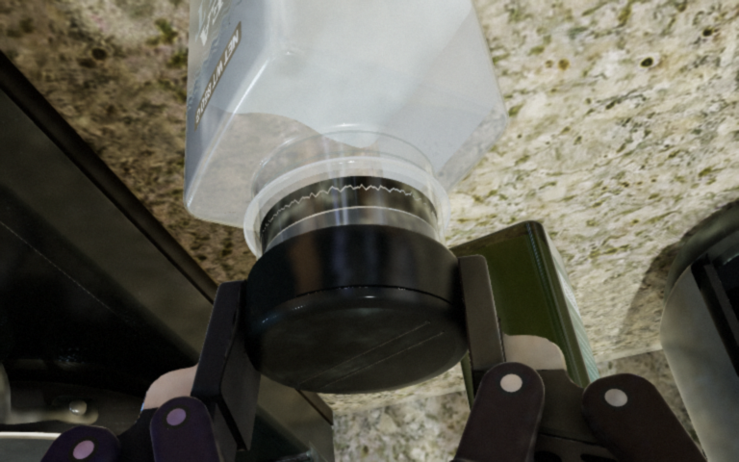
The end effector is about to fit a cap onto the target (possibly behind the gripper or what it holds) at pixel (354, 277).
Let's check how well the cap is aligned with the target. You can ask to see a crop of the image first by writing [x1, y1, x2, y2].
[180, 120, 500, 440]
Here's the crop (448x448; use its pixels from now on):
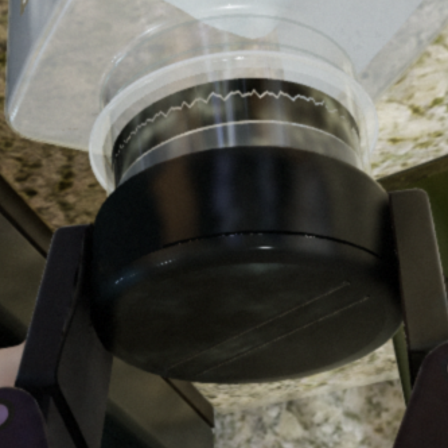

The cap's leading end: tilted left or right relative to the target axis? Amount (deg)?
right, 3°

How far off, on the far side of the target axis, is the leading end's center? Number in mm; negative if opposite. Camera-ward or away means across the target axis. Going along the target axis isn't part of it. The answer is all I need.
+0.2

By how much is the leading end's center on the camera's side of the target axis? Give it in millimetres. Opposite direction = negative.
-0.2

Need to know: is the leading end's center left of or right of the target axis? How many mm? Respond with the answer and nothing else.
0.0 mm

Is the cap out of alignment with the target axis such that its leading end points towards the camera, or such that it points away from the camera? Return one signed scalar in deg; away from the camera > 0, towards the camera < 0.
0
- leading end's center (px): (245, 229)
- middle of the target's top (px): (244, 220)
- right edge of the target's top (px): (376, 204)
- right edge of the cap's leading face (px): (394, 218)
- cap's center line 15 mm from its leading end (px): (249, 304)
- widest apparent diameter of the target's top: 268 px
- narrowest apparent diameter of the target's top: 136 px
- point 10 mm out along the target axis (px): (250, 268)
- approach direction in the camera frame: [-0.12, -0.82, 0.56]
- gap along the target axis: 1.8 mm
